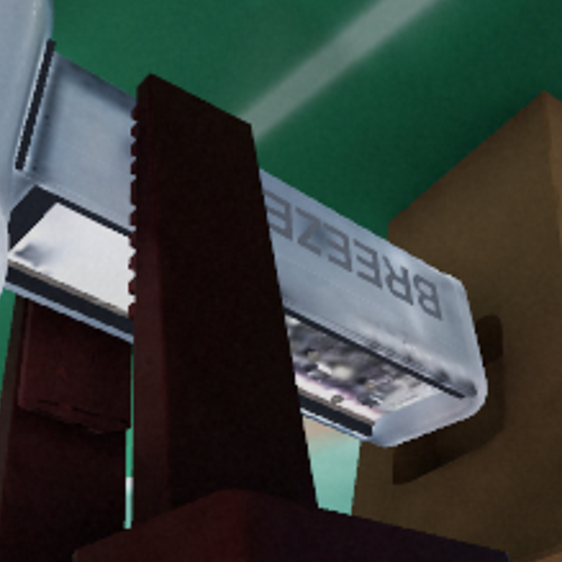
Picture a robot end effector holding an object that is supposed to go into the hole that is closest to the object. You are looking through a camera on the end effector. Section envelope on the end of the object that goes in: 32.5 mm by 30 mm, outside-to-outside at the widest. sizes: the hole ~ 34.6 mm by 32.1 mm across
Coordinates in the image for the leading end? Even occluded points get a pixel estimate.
[418, 362]

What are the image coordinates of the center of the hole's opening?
[446, 397]

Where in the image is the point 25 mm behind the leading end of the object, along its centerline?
[334, 320]

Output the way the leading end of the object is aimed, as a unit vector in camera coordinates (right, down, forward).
[0.83, 0.42, 0.37]

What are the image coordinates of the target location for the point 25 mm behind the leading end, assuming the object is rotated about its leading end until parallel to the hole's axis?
[324, 300]

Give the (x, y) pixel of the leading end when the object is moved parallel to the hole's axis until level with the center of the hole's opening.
[452, 384]

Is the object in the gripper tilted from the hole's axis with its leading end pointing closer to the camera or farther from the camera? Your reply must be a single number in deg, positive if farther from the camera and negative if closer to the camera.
18

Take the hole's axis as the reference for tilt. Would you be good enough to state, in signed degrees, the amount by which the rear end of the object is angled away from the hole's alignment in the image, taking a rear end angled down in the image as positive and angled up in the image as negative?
+5°

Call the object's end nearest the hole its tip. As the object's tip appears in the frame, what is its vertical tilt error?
Tip tilted up

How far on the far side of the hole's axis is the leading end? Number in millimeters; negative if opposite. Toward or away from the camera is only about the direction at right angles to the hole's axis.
1

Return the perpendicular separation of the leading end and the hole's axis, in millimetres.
3
